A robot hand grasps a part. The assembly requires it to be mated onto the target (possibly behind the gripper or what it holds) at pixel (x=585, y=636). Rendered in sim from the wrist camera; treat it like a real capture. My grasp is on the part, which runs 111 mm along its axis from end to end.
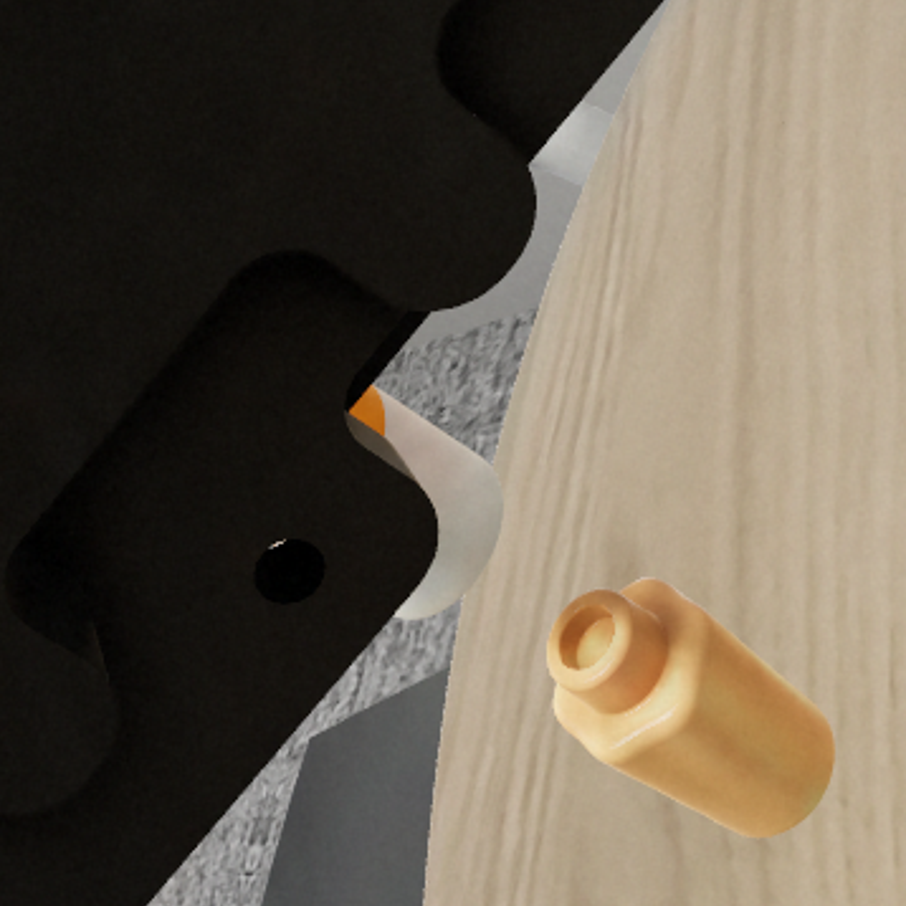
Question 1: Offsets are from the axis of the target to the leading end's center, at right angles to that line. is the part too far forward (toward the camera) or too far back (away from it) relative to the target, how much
too far back, 4.1 mm

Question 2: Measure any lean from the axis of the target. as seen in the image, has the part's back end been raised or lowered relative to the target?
it's been lowered.

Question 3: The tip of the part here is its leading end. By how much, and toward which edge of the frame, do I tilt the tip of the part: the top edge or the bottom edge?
2° toward the bottom edge

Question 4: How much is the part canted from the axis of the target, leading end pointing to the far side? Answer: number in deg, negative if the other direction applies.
3

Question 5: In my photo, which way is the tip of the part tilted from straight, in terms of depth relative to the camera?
Away from the camera

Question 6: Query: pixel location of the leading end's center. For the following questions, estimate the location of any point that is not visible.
(435, 535)

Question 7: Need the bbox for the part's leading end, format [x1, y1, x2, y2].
[370, 453, 505, 621]

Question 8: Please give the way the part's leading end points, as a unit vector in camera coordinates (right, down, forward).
[0.75, 0.52, 0.40]

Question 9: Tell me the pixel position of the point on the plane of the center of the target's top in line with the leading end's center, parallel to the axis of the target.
(560, 622)
